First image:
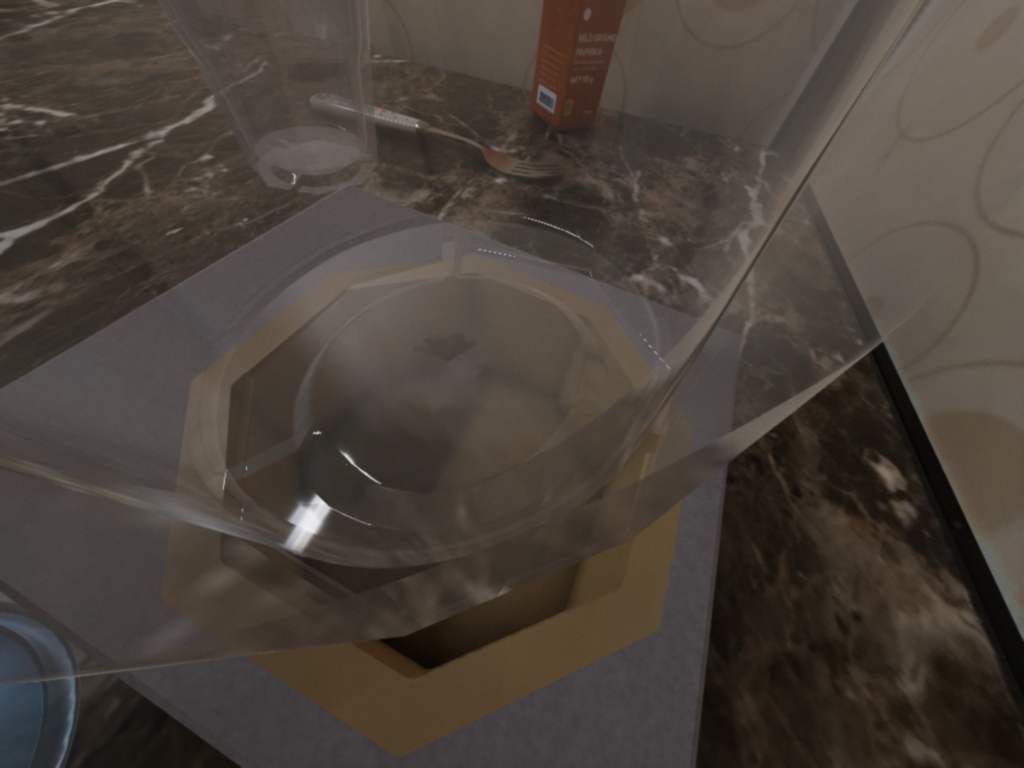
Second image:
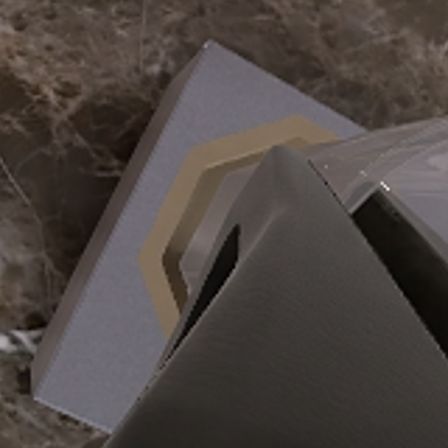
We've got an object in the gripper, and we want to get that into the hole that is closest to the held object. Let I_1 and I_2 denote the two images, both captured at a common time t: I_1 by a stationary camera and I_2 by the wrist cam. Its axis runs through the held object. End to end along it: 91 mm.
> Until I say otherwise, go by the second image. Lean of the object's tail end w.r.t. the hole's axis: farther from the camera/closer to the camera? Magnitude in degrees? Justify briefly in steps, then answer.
Leading end at (303, 268)
10 mm back along its center line: (316, 276)
If it were straight, that would be at (318, 269)
The difference has a component of 0.7 px closer to the camera
At about 3.64 px/mm, that's 0.7 / 3.64 = 0.2 mm
Its tail end leans asin(0.2 / 10) = 1° that way, so its leading end points farther from the camera
=> 1° closer
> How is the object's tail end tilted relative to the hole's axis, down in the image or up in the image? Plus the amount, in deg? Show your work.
Leading end at (303, 268)
10 mm back along its center line: (316, 276)
If it were straight, that would be at (318, 269)
The difference has a component of 7.4 px down in the image
At about 3.94 px/mm, that's 7.4 / 3.94 = 1.9 mm
Its tail end leans asin(1.9 / 10) = 11° that way, so its leading end points up in the image
=> 11° down
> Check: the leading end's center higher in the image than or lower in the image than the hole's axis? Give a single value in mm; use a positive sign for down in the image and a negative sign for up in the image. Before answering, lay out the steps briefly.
Leading end at (303, 268), hole at (292, 266)
Gap along the axis ≈ 8.8 mm
Pushed straight in, it lands at (291, 268)
Its miss has a component of 1.7 px down in the image
Scale that way ≈ 3.59 px/mm
Offset = 1.7 / 3.59 = 0.5 mm
=> 0.5
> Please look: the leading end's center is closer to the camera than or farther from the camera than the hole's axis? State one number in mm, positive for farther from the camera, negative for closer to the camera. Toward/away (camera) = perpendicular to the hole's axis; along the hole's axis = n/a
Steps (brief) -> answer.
The second image: leading end at (303, 268), hole at (292, 266)
The first image: leading end at (451, 374), hole at (454, 407)
Let g be the gap along the axis, d the offset away from the second image's camera, and s the offset downward in the second image
s ≈ 0.5 mm
In the second image it looks 2.9 mm out along the axis: 0.37 g + 0.93 d = 2.9
In the first image it looks 5.0 mm out along the axis: 0.53 g - 0.84 d + 0.12 s = 5.0
Solving: g = 8.7 mm, d = -0.4 mm
=> -0.4
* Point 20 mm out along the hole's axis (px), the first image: (453, 325)
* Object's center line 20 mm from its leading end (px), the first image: (416, 262)
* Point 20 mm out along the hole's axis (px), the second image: (321, 267)
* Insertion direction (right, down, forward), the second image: [-0.35, 0.19, 0.92]
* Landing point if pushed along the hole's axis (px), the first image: (452, 405)
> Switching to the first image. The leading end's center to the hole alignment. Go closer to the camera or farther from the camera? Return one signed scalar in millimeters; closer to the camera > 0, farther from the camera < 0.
0.4
